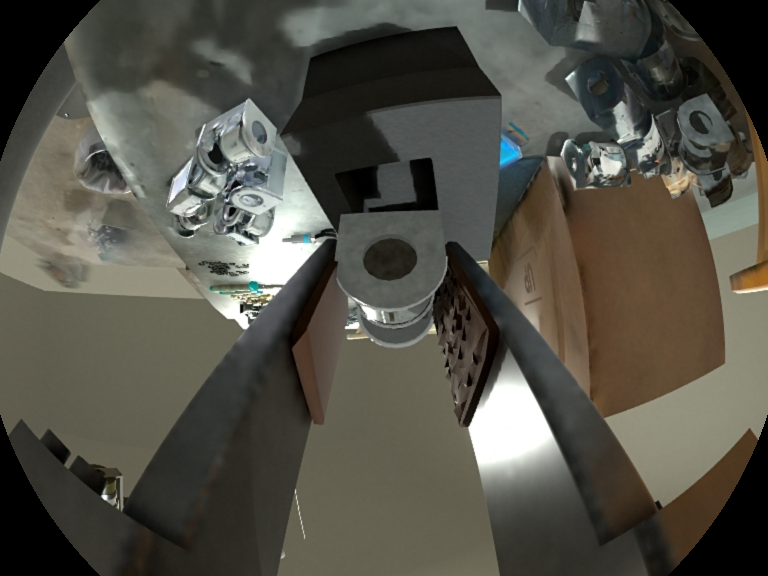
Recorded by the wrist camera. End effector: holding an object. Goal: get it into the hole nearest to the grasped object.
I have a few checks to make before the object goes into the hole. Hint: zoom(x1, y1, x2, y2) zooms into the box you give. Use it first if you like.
zoom(250, 110, 510, 370)
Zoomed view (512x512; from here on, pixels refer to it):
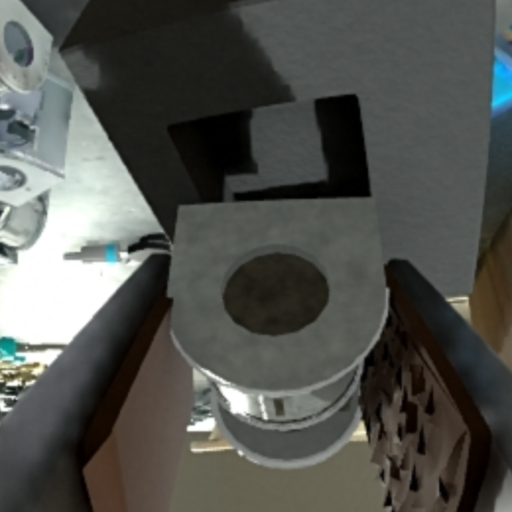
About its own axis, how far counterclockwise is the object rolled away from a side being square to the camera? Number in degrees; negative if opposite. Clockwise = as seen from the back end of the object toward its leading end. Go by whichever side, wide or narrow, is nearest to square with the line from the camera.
3
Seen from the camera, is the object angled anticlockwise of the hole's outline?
No
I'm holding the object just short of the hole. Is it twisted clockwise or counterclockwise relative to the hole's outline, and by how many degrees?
Clockwise, 9 degrees.
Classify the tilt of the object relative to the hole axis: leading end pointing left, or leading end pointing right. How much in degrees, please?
Left, 1°
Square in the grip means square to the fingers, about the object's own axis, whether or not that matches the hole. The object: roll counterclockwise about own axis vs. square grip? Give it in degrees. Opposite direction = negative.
5
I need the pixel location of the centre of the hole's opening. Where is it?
(283, 190)
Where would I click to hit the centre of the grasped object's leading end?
(283, 273)
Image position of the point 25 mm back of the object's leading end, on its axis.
(283, 412)
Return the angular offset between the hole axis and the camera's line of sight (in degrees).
45°
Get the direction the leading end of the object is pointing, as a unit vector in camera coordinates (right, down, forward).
[0.02, -0.89, 0.45]
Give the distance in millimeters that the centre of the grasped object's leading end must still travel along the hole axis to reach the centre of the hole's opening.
19.5 mm
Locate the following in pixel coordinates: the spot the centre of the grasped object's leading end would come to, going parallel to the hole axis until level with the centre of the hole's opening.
(284, 191)
